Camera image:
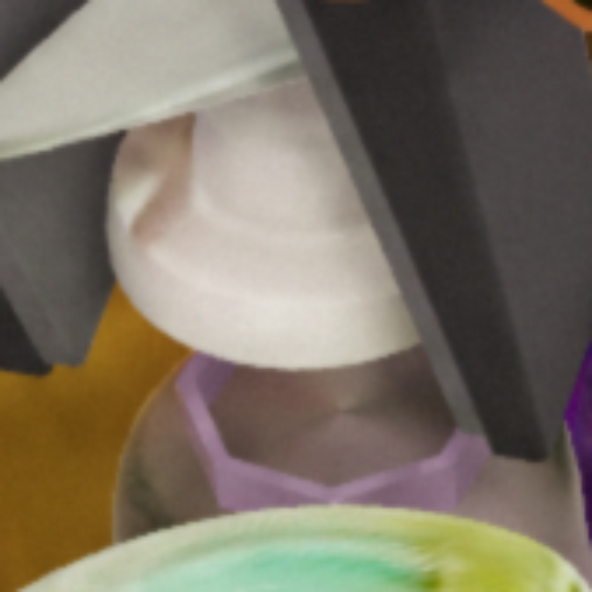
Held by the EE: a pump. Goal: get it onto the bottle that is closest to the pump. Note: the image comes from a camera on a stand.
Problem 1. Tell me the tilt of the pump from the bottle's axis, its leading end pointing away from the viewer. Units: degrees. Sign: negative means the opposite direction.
-2

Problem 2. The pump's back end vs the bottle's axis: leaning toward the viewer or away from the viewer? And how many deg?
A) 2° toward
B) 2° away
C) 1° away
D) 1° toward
B

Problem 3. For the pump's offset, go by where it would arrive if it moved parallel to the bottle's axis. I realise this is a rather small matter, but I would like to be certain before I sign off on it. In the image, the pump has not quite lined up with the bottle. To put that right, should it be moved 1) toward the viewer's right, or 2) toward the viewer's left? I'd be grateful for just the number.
1

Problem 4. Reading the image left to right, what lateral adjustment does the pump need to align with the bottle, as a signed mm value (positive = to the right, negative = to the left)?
+1 mm

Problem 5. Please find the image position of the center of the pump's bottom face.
(311, 239)

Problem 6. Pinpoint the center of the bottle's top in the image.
(341, 380)

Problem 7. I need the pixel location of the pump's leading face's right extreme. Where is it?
(513, 218)

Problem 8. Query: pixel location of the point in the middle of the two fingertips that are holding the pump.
(301, 284)

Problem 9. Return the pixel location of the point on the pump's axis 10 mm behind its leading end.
(302, 139)

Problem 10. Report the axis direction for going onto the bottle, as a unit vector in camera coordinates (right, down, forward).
[0.09, 0.64, 0.76]

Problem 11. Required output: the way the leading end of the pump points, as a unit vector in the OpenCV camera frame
[0.07, 0.67, 0.74]

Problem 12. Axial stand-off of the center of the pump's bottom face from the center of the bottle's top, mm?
17 mm

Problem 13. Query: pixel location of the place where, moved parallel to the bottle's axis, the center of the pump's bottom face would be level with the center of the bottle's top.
(329, 393)
